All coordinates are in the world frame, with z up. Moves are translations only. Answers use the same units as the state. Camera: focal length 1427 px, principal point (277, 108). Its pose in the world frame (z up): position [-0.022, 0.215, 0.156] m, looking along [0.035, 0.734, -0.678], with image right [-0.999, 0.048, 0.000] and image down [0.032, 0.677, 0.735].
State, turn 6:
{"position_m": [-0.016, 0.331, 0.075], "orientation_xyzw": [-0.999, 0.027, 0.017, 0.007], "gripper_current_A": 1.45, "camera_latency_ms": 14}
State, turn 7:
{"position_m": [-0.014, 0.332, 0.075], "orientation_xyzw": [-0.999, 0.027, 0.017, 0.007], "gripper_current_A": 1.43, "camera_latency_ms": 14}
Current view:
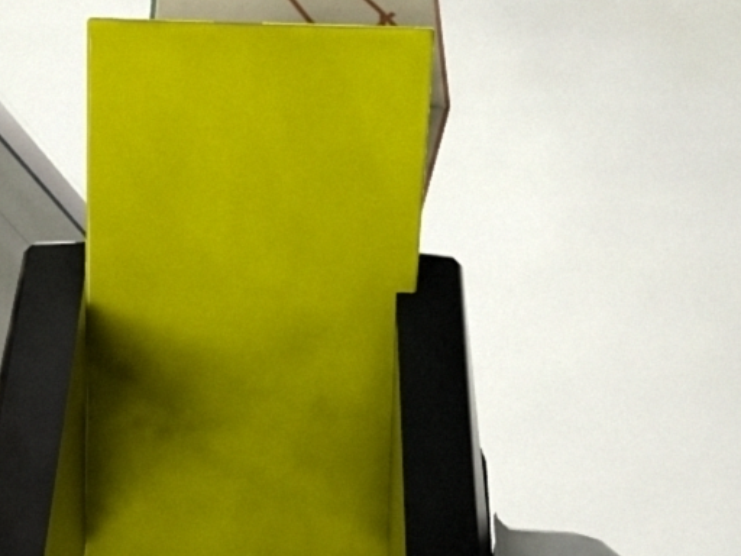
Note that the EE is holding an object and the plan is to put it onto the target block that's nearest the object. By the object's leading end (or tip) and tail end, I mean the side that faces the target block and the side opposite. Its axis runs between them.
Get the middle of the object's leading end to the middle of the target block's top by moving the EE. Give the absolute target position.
[-0.017, 0.334, 0.062]
